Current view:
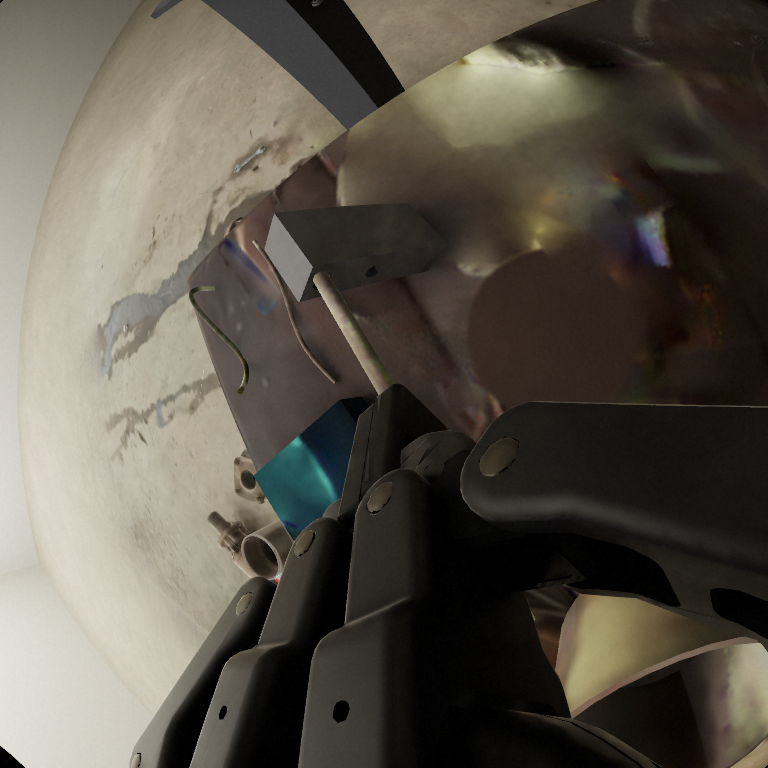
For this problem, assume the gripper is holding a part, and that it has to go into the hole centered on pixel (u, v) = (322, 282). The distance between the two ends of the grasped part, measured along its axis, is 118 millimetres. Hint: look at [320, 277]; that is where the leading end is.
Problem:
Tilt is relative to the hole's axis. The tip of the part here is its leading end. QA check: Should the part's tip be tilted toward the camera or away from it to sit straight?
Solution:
The tip should be tilted 10.3° toward the camera.
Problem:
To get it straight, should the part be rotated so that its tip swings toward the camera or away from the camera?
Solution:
Toward the camera
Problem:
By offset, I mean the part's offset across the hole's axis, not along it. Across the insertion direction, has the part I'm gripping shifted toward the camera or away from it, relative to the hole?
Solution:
It has shifted toward the camera.
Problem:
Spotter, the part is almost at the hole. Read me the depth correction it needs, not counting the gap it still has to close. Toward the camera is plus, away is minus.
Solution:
-9 mm
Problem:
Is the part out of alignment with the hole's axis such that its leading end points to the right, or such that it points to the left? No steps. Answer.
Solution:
right
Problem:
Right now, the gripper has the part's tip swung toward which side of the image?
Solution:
Right
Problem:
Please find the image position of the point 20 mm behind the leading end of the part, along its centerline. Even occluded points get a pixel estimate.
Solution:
[345, 320]
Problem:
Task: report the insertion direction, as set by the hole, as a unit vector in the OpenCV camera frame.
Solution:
[-0.56, -0.80, 0.21]
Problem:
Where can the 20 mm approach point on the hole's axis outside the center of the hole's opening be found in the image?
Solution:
[351, 324]
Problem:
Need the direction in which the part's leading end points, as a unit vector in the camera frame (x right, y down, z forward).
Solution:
[-0.47, -0.80, 0.38]
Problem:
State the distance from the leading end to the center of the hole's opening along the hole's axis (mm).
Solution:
3
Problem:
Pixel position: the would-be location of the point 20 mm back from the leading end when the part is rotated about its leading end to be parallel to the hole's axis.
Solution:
[352, 322]
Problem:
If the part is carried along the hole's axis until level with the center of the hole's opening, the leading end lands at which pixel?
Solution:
[315, 270]
